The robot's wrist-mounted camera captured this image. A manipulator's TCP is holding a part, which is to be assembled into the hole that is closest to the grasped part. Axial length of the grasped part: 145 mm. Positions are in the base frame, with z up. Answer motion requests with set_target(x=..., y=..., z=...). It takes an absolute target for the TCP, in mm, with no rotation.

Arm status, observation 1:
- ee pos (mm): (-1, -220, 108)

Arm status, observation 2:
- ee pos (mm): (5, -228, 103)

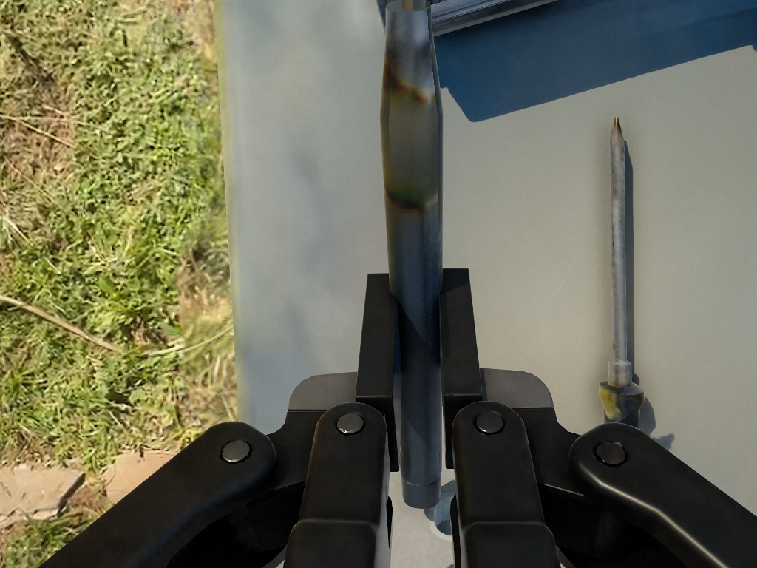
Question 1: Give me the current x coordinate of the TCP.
5 mm
